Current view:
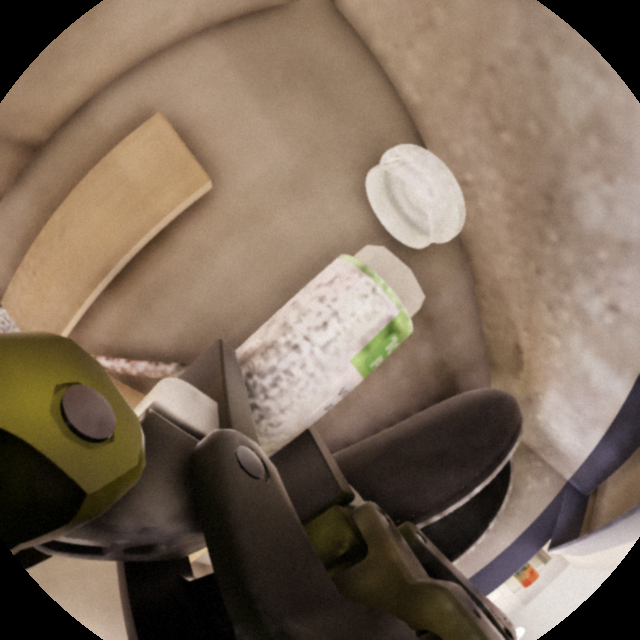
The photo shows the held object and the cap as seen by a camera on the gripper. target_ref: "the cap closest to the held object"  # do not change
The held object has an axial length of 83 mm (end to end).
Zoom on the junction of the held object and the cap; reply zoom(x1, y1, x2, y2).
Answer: zoom(220, 150, 560, 490)
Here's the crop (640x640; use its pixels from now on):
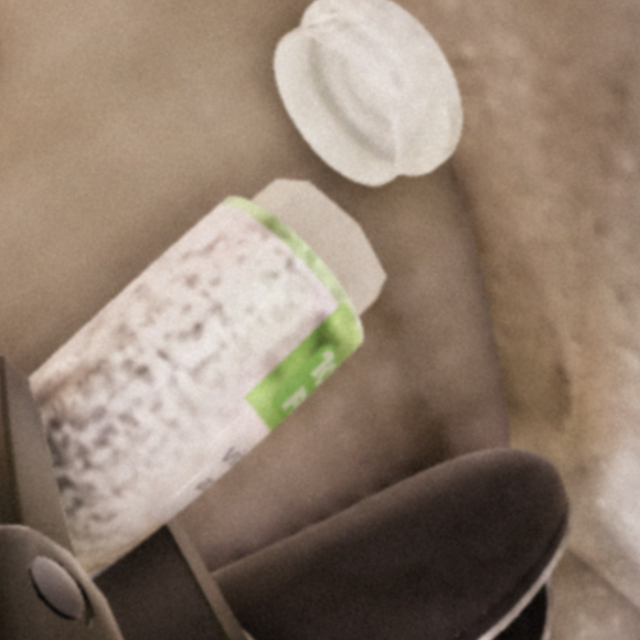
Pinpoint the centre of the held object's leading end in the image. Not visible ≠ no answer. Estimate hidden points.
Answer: x=328, y=238
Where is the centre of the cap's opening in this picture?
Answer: x=332, y=111
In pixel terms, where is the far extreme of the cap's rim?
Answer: x=306, y=138
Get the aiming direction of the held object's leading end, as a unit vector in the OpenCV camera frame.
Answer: [0.75, -0.66, 0.05]
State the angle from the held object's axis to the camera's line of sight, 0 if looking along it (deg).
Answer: 69
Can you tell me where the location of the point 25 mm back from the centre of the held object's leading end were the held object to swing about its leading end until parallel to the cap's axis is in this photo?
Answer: x=196, y=337
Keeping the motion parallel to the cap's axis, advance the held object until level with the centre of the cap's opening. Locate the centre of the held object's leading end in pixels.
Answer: x=388, y=193
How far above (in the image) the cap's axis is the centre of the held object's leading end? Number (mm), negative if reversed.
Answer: -15.8
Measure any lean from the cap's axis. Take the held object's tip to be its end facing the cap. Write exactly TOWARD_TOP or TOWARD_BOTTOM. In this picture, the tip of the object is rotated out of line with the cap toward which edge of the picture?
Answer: TOWARD_TOP
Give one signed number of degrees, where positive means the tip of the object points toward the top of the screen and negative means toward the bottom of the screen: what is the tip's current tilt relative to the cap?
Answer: 5
